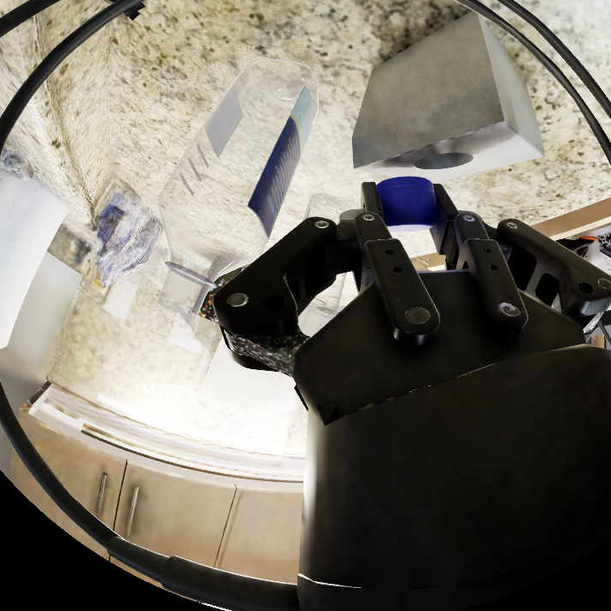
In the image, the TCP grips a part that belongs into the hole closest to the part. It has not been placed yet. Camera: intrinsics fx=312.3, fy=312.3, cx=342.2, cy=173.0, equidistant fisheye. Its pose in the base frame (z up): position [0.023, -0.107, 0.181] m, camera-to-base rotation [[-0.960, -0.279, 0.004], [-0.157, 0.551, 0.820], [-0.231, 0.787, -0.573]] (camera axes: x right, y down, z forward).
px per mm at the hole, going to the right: 1.9
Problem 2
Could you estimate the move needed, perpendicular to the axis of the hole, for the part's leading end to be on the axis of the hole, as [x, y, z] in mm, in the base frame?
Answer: [-20.4, -7.6, -4.4]
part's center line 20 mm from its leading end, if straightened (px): [407, 222]
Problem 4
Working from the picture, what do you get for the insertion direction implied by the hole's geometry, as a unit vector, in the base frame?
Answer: [0.31, -0.33, -0.89]
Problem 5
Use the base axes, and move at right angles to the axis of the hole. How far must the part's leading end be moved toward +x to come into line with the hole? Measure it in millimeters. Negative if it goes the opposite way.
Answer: -20.4
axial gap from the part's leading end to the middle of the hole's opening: 9.9 mm
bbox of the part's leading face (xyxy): [375, 175, 432, 191]
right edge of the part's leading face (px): [432, 181]
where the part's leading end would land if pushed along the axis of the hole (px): [402, 165]
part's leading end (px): [404, 184]
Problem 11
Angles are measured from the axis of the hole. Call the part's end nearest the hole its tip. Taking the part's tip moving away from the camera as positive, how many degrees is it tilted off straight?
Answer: 5°
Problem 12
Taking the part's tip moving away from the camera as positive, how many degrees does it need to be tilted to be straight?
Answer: -5°
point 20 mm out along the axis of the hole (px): [448, 199]
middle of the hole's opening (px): [443, 161]
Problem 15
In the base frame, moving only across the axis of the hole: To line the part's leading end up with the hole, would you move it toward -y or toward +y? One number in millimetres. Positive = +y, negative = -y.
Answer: -7.6
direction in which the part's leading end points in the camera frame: [-0.01, -0.95, 0.32]
